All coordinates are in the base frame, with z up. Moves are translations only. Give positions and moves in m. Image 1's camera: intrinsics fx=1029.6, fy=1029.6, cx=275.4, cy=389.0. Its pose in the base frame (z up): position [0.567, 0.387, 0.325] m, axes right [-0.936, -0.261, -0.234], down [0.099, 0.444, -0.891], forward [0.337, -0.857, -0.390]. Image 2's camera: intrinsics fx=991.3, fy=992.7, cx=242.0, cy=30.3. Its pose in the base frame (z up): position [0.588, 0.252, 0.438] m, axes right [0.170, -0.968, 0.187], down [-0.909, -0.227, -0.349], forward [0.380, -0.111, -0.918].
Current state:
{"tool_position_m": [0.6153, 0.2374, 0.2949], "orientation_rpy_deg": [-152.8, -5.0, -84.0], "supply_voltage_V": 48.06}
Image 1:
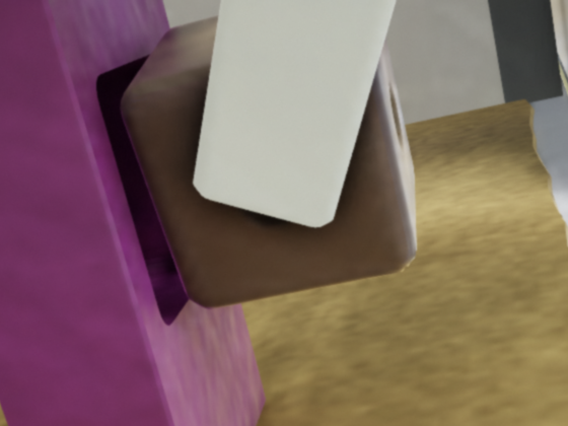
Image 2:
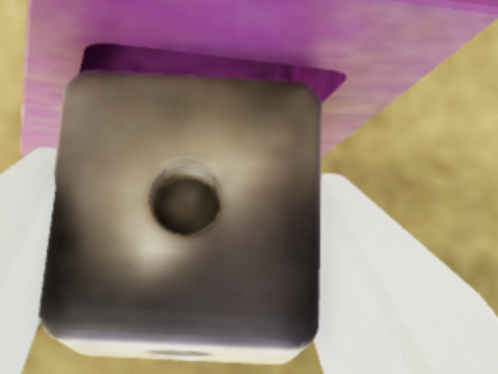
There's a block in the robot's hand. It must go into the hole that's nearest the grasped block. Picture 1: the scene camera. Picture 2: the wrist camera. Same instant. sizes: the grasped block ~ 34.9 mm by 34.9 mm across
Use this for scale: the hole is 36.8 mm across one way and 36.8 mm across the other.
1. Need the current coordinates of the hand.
[0.6153, 0.2374, 0.2949]
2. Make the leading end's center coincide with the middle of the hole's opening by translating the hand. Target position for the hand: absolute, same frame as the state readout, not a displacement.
[0.6178, 0.2370, 0.2931]
